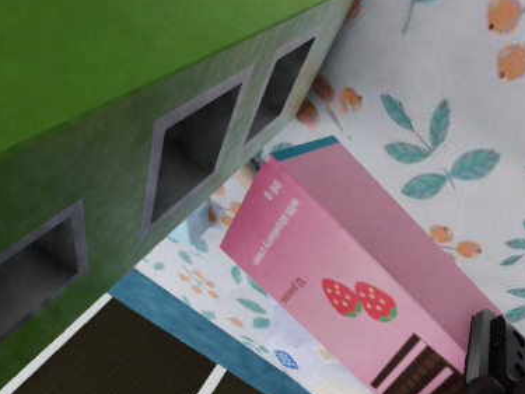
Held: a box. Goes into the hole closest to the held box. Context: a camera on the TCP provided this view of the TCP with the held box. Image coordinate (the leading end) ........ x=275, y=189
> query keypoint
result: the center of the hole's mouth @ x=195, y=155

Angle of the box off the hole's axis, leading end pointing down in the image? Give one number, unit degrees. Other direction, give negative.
-9

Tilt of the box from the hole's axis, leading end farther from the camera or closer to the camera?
Farther

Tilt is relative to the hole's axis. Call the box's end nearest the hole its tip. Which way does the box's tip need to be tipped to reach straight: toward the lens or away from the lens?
Toward the lens, by 12°.

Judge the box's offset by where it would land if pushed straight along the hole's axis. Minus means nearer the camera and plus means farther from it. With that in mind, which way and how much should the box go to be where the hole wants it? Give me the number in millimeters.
+5.0 mm

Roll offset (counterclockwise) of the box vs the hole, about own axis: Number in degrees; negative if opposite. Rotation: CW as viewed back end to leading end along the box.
-8

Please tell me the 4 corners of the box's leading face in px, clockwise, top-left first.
x=265, y=150, x=333, y=133, x=281, y=214, x=215, y=247

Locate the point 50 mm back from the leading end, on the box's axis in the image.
x=360, y=275

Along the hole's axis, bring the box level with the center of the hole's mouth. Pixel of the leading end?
x=203, y=135
